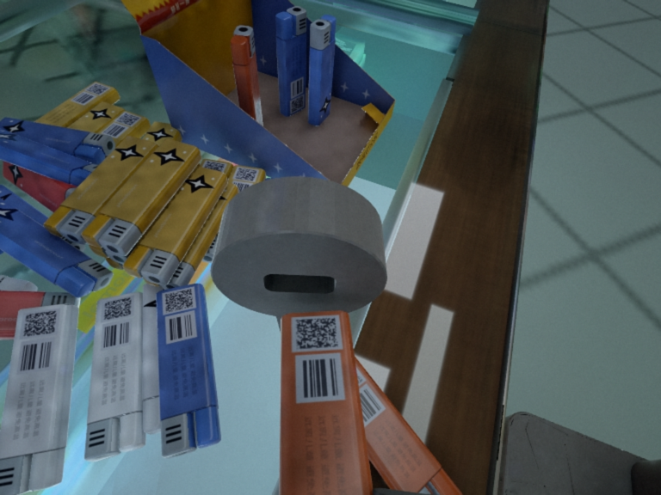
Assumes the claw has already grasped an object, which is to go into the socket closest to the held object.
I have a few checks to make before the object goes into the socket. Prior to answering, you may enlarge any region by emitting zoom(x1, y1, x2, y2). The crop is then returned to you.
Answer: zoom(150, 175, 470, 495)
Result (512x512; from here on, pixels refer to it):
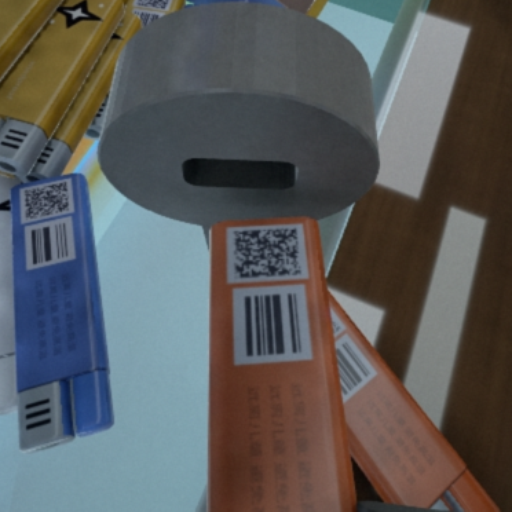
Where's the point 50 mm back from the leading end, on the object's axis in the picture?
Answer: (280,480)
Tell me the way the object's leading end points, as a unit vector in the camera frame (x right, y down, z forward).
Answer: [-0.08, -0.73, 0.68]
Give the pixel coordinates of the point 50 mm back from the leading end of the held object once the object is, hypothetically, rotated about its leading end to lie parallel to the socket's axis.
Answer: (257,486)
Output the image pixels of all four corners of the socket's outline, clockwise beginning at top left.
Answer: (180,157), (299,162), (294,190), (184,185)
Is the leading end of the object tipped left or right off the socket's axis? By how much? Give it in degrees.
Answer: left, 4.3°
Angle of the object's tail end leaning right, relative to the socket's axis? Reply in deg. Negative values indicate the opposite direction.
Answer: 4.3
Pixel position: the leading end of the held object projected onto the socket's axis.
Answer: (237,215)
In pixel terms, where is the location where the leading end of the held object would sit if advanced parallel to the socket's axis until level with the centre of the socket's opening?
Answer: (265,192)
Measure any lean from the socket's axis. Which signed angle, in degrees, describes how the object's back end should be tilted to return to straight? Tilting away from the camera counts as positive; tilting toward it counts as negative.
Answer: +8.3°
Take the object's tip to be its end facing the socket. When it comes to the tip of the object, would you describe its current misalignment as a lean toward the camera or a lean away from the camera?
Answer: Away
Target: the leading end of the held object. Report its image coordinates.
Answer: (264,231)
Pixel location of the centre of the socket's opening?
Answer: (240,174)
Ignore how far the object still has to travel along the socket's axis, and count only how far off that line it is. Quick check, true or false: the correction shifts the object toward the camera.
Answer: True
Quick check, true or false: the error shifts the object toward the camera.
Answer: False
